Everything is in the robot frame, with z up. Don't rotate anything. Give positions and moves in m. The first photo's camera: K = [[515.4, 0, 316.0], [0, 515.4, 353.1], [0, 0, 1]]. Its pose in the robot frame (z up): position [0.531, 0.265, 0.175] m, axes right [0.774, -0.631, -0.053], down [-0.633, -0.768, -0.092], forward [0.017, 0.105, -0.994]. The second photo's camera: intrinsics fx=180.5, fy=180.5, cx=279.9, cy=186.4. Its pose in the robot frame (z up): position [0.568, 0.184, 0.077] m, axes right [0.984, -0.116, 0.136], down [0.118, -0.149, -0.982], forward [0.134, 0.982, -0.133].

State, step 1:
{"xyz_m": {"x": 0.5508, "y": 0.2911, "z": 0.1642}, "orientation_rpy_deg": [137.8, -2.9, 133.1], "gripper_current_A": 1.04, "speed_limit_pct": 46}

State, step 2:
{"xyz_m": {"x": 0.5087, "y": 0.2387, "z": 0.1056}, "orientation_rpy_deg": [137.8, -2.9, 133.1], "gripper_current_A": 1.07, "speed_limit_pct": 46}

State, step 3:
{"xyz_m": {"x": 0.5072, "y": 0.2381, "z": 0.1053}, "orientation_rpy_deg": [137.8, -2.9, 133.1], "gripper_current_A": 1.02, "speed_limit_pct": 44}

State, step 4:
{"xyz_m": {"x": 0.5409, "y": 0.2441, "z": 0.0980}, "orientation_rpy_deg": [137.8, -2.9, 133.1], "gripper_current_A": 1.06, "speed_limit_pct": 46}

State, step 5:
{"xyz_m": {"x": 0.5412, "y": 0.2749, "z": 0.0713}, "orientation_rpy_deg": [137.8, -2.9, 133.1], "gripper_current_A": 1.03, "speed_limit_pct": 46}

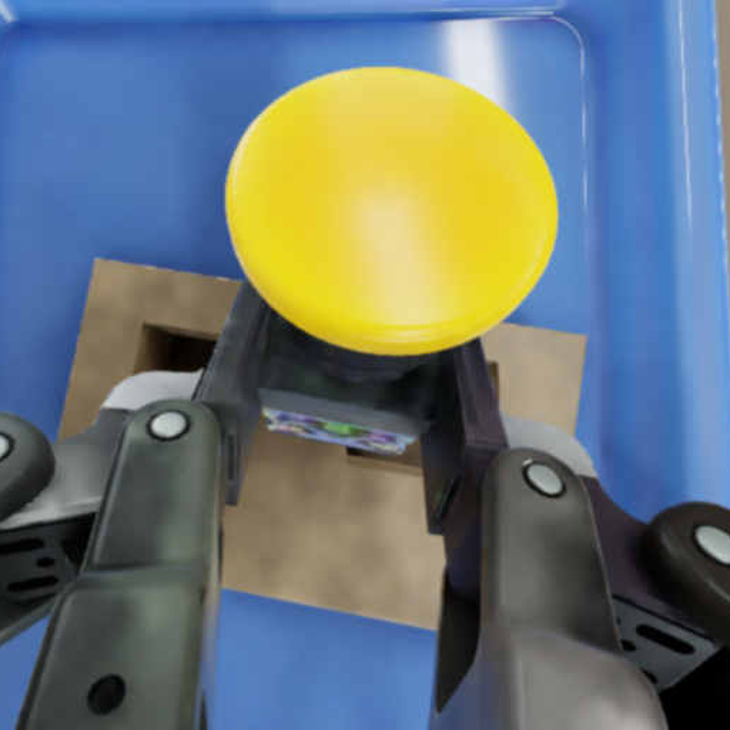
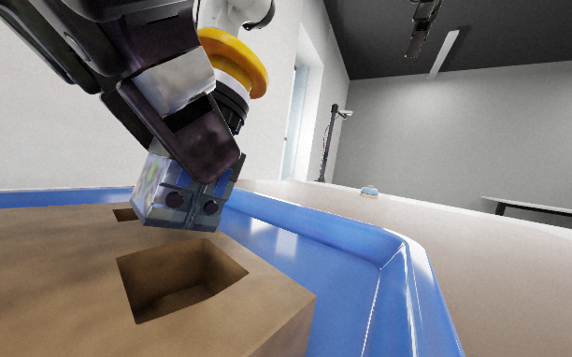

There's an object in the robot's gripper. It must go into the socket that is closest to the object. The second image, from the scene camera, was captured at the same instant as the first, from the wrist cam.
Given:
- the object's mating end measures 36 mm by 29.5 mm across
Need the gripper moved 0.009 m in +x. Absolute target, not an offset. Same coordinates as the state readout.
{"x": 0.5502, "y": 0.2749, "z": 0.0713}
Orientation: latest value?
[137.8, -2.9, 133.1]
